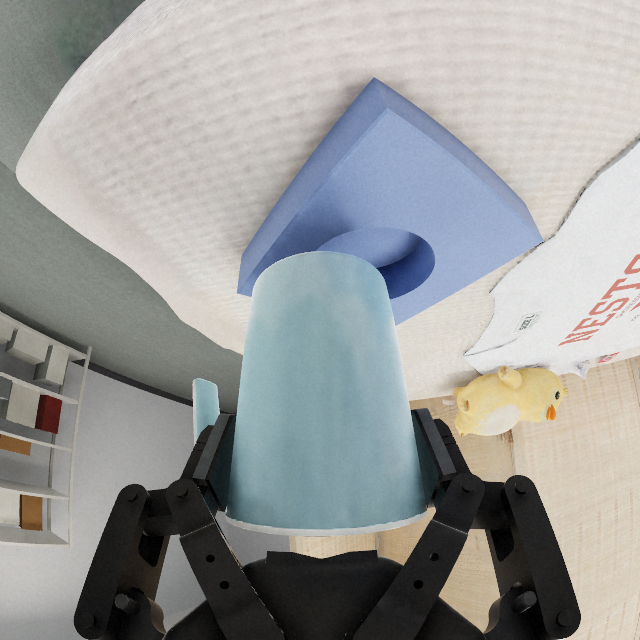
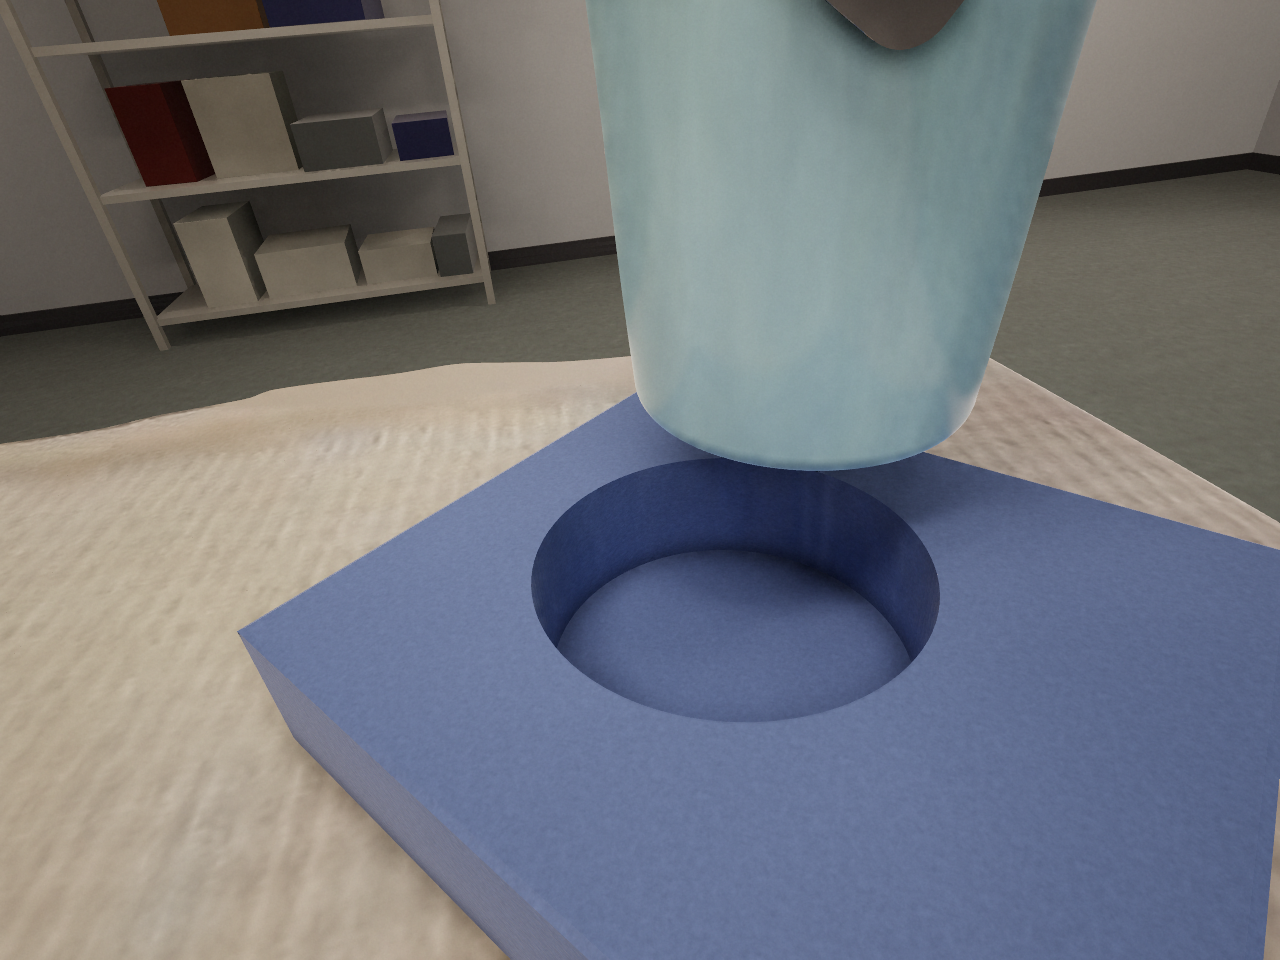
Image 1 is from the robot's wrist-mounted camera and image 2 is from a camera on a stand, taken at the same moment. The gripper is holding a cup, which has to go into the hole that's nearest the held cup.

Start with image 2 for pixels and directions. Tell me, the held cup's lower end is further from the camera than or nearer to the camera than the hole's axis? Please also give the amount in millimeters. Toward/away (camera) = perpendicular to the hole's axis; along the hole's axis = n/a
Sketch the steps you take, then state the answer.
Image 2: leading end at (795, 394), hole at (726, 559)
Image 1: leading end at (319, 289), hole at (371, 271)
Let g be the gap along the axis, d the offset away from image 2's camera, and s the offset to the right in image 2
s ≈ 12.6 mm
In image 2 it looks 33.9 mm out along the axis: 0.77 g + 0.64 d - 0.04 s = 33.9
In image 1 it looks -26.5 mm across the axis (right is positive): -0.97 d + 0.23 s = -26.5
Solving: g = 19.5 mm, d = 30.3 mm
=> 30.3 mm further

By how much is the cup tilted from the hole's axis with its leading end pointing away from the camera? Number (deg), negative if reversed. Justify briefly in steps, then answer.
If it were straight, the cup would be seen about 64° from end-on
It's seen about 63° from end-on
Its rear end leans 64 - 63 = 1° nearer to the camera, so its leading end points further from the camera
=> 1

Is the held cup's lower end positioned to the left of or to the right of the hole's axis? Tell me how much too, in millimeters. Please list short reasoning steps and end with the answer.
Leading end at (795, 394), hole at (726, 559)
Gap along the axis ≈ 19.8 mm
Pushed straight in, it lands at (791, 475)
Its miss has a component of 62.2 px to the right
Scale that way ≈ 4.95 px/mm
Offset = 62.2 / 4.95 = 12.6 mm
=> 12.6 mm right
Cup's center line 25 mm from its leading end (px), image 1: (320, 335)
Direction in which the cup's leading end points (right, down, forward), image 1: [-0.03, -0.89, 0.46]
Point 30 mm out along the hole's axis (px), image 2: (725, 419)
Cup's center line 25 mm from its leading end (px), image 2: (804, 273)
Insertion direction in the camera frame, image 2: [0.07, 0.84, 0.54]
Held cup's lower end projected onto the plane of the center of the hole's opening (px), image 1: (318, 257)
